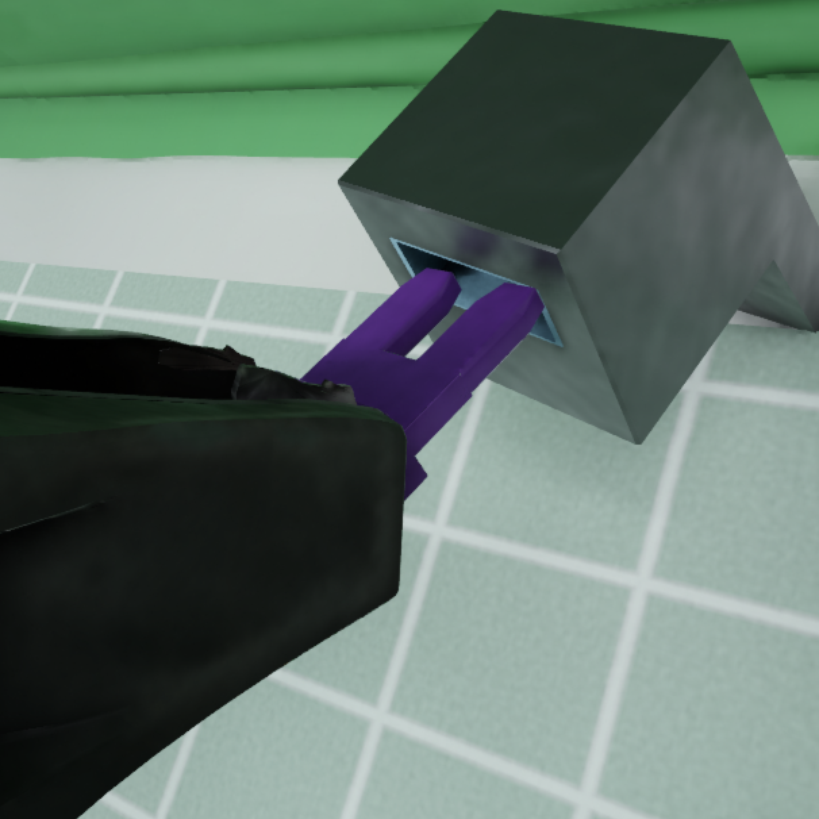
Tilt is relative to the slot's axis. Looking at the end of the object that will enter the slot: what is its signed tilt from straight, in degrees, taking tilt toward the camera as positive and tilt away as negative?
-3°

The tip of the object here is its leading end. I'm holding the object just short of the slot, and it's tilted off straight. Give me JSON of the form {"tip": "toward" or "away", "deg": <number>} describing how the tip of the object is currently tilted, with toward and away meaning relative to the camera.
{"tip": "away", "deg": 3}

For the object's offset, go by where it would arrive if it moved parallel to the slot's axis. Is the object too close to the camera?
Yes.

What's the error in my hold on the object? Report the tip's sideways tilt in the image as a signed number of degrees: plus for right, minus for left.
5°

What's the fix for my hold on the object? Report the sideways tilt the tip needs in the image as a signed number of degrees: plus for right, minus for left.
-5°

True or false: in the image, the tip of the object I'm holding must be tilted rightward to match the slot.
False

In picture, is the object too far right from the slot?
Yes

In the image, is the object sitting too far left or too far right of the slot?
Right

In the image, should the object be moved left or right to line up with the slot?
Left

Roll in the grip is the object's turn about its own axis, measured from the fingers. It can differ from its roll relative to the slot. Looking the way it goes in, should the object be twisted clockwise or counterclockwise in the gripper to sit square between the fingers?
It should be twisted clockwise in the gripper.

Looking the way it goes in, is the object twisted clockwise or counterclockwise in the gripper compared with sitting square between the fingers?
It's twisted counterclockwise in the gripper.

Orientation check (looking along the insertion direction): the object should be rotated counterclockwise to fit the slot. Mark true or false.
False

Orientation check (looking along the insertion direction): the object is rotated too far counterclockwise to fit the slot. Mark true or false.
True
